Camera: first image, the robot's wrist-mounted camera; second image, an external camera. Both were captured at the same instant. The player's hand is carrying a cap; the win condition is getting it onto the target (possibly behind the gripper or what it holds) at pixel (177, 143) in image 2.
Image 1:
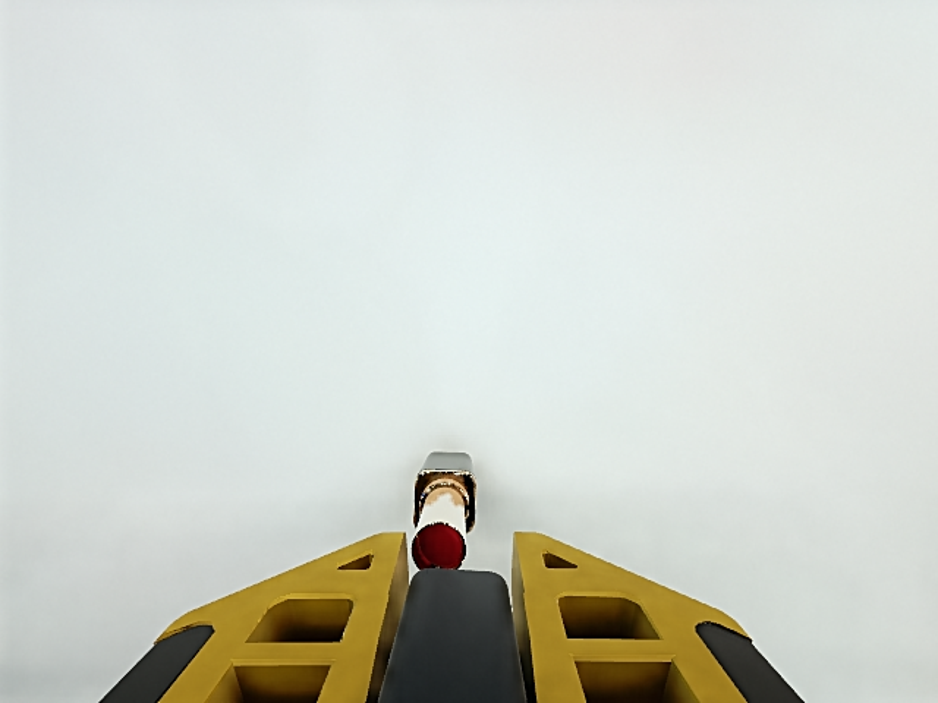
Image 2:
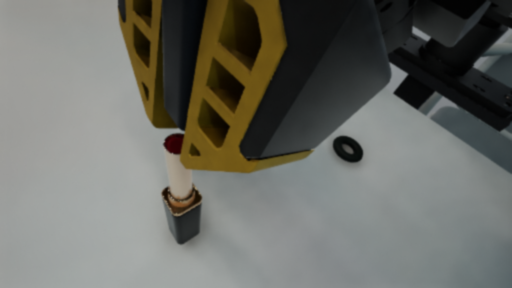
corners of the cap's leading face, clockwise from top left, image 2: (160,102), (201,92), (223,120), (182,133)
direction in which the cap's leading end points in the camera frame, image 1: [0.00, 0.02, 1.00]
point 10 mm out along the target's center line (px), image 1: (436,569)

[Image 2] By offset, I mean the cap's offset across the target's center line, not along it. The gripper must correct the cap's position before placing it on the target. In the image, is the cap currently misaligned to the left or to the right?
To the right

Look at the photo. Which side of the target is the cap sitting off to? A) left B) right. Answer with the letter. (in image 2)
B

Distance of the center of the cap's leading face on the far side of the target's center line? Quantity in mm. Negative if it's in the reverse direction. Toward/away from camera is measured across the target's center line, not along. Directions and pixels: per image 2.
6.4

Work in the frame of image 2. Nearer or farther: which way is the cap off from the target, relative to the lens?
Farther
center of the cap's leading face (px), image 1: (457,619)
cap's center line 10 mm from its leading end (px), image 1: (455,658)
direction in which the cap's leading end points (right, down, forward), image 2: [-0.26, 0.62, 0.74]
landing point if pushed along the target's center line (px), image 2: (192,128)
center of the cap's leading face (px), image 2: (192,111)
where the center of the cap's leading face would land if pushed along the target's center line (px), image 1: (457,597)
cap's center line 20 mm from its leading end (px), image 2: (197,57)
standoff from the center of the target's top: 8.6 mm
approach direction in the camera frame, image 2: [-0.20, 0.61, 0.77]

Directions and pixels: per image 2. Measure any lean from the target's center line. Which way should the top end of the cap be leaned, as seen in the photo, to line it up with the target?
Left
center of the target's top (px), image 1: (438,549)

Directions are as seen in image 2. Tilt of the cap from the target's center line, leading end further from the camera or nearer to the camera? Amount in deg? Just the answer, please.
0.9 degrees nearer
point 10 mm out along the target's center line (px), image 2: (175,123)
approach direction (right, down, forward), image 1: [-0.02, 0.09, 1.00]
